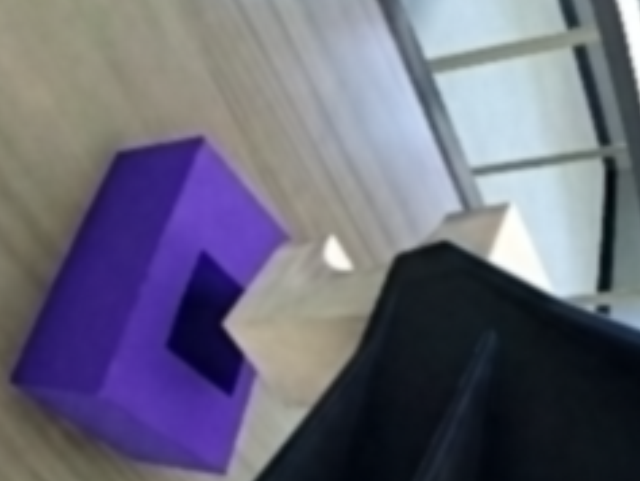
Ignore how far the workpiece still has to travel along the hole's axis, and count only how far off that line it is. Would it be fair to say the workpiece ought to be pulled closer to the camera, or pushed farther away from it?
pushed

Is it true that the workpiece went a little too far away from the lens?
No

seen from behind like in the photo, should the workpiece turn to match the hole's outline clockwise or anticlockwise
anticlockwise

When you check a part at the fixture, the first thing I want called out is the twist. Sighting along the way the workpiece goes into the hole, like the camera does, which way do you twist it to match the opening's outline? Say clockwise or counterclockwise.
counterclockwise

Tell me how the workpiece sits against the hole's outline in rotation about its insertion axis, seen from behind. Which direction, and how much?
Clockwise, 17 degrees

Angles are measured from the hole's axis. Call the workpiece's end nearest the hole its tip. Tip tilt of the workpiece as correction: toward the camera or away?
As correction, the tip should be tilted 8° toward the camera.

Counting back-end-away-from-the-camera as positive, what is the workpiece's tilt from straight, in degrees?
-8 degrees
